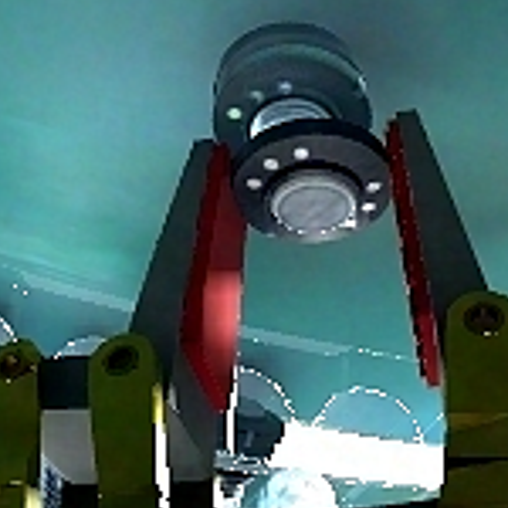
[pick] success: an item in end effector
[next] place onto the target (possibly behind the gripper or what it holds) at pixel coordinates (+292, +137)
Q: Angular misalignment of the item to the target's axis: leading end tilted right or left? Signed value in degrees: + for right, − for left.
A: 0

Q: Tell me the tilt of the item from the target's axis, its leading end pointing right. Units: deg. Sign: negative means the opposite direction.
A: 0

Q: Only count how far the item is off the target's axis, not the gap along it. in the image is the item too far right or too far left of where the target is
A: too far right

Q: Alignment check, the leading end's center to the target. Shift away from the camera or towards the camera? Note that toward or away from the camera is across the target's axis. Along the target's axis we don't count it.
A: towards
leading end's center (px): (311, 175)
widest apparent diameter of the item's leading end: 162 px
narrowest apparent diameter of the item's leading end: 110 px
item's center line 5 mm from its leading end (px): (312, 192)
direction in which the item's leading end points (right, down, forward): [-0.13, -0.70, 0.70]
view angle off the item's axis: 48 degrees
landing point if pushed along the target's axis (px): (310, 163)
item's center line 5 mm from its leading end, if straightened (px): (312, 191)
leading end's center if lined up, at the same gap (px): (293, 149)
